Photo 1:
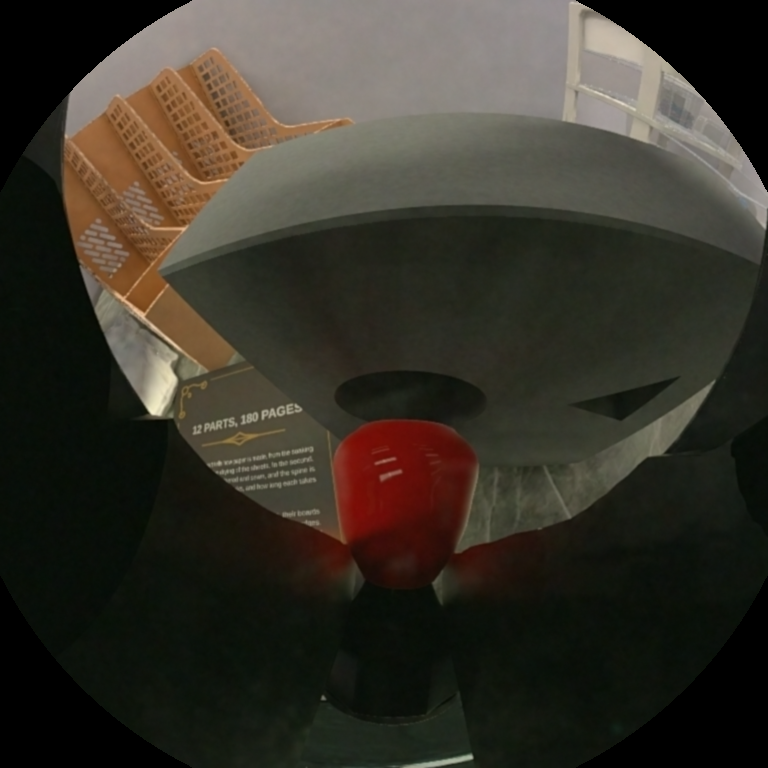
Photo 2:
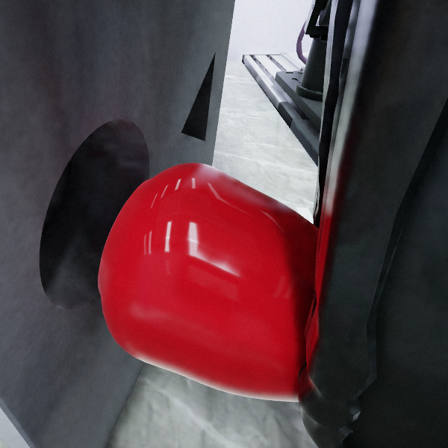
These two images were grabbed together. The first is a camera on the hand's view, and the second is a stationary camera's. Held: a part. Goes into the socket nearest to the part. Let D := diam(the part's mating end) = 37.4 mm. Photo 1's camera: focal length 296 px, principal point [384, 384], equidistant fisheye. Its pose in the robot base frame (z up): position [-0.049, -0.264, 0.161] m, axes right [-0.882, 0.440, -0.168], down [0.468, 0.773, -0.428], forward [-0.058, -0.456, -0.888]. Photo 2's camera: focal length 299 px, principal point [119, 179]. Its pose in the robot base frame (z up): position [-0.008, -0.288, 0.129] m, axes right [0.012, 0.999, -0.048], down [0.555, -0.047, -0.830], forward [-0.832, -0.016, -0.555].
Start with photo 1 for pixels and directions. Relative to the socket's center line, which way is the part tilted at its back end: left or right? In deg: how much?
1° right
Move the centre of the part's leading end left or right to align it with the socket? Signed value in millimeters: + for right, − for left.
0
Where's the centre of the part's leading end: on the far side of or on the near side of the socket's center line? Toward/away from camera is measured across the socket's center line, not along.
Far side
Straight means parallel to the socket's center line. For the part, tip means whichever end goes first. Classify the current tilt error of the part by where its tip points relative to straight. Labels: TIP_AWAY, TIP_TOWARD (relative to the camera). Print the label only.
TIP_TOWARD
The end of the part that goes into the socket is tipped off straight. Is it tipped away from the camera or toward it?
toward
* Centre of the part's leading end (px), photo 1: [407, 425]
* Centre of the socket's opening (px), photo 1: [410, 406]
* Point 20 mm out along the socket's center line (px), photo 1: [406, 482]
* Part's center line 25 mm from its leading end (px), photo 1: [403, 519]
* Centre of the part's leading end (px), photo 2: [125, 233]
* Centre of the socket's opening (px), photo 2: [108, 214]
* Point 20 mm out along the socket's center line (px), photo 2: [200, 247]
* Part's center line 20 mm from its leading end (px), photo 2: [219, 277]
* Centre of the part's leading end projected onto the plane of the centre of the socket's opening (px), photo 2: [107, 226]
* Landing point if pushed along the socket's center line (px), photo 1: [408, 409]
